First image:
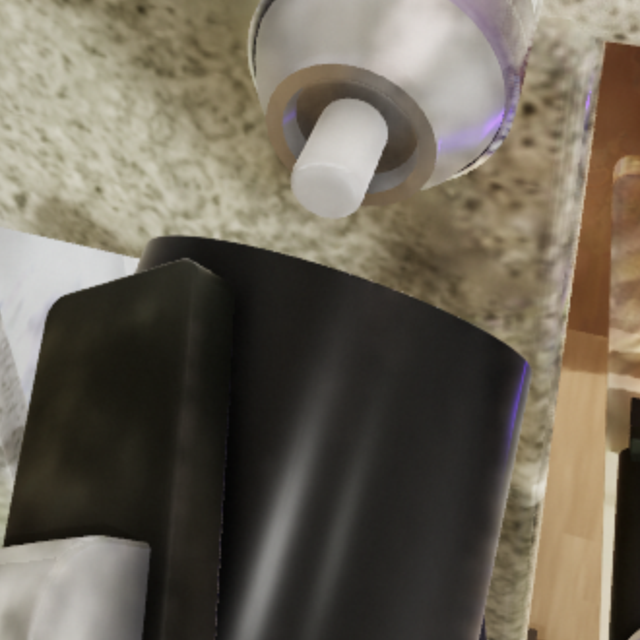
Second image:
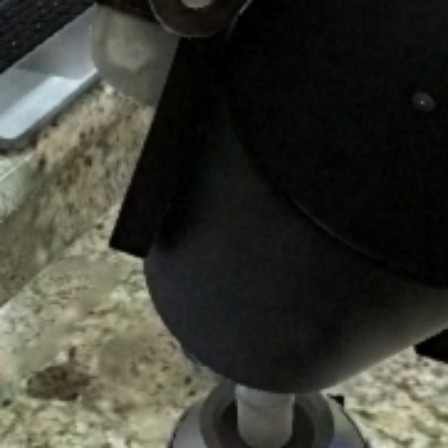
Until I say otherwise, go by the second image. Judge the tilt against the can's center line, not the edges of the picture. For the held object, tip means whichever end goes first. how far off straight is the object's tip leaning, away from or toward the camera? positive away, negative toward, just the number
+19°

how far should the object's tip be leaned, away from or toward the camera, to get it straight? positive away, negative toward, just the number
-19°

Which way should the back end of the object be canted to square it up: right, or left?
It should be canted left.

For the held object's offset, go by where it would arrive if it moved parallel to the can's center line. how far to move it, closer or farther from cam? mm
closer, 10.6 mm

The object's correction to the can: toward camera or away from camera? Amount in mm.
Toward camera, 10.6 mm.

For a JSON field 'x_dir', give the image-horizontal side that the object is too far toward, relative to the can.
right
